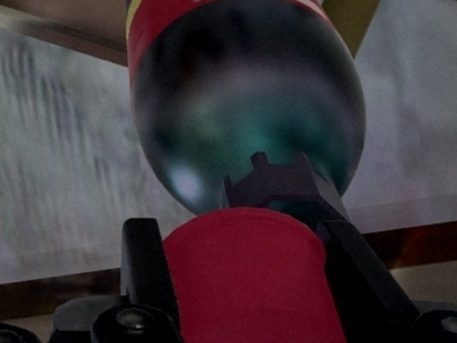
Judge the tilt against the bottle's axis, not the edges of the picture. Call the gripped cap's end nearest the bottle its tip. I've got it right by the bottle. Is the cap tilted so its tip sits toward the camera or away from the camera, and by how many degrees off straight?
Tip toward the camera, 9°
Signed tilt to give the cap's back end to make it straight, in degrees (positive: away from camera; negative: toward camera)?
-9°
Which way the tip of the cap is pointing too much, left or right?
It points too much to the right.
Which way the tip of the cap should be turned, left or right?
It should be turned to the left.
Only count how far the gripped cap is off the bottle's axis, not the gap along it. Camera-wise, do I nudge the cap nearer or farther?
farther
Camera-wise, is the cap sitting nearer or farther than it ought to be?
nearer
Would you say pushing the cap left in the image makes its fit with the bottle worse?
Yes
